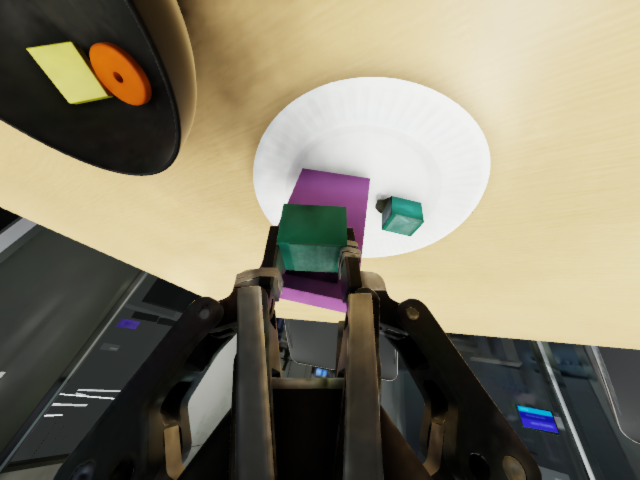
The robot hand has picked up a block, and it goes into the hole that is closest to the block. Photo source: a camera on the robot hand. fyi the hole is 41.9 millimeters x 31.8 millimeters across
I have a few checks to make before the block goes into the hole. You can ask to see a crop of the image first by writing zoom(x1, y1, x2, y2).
zoom(260, 190, 370, 300)
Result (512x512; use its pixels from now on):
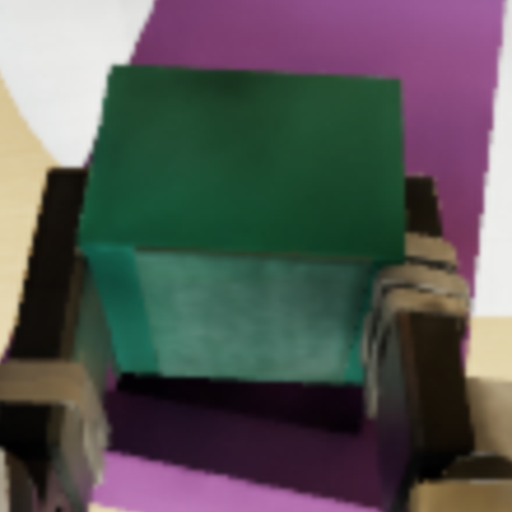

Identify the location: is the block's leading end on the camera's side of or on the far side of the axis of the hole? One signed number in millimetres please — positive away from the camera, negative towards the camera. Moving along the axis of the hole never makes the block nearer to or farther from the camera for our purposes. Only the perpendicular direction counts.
1.7

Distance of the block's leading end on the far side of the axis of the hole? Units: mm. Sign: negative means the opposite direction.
1.7

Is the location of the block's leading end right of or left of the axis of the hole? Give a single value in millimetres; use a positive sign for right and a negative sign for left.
0.2

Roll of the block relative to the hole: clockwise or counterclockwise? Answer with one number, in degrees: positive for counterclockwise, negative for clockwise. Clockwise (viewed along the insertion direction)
10

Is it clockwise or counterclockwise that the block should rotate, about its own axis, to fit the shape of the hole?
Clockwise

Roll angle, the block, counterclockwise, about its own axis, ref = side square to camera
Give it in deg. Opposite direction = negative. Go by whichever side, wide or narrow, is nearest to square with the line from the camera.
-3

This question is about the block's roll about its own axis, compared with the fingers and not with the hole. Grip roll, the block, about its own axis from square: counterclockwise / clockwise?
Clockwise

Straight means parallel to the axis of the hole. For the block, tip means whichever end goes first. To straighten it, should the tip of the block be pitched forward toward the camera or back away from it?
The tip should be pitched forward toward the camera.

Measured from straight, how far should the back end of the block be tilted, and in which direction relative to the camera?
4°, away from the camera
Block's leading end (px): (247, 301)
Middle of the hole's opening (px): (246, 321)
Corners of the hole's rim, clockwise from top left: (148, 216), (392, 263), (361, 442), (87, 384)
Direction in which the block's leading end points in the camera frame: [-0.03, 0.51, 0.86]
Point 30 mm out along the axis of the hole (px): (244, 210)
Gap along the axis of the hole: 3.4 mm
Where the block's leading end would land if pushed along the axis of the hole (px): (247, 311)
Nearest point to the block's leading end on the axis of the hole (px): (246, 310)
